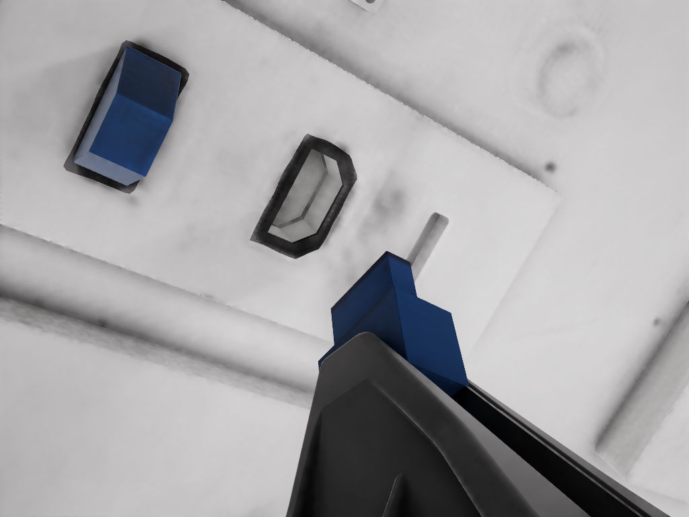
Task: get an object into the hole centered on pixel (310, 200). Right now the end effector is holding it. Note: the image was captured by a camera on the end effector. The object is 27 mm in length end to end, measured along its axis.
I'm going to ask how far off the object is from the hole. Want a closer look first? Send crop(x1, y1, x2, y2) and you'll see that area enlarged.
crop(180, 100, 500, 420)
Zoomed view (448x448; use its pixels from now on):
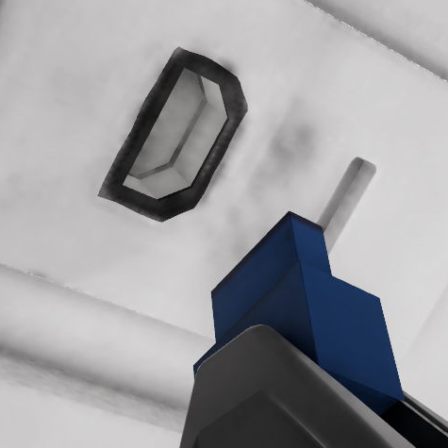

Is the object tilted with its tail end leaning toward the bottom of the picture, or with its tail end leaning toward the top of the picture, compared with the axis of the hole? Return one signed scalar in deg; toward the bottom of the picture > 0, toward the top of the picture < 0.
+19

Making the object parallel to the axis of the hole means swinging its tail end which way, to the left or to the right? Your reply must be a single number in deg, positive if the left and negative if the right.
-16

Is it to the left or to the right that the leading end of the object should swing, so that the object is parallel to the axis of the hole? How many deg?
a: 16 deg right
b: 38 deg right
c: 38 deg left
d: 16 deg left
d

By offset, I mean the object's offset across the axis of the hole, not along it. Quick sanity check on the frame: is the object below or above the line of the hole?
Below

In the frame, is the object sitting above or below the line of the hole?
Below

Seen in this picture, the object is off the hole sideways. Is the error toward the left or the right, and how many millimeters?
Toward the right, 4.6 mm

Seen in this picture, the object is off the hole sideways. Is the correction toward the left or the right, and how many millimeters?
Toward the left, 4.6 mm
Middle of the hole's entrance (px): (181, 140)
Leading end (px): (273, 264)
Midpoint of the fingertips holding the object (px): (280, 362)
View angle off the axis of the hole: 27 deg
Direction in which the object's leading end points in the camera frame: [-0.08, -0.68, 0.73]
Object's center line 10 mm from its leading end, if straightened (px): (307, 298)
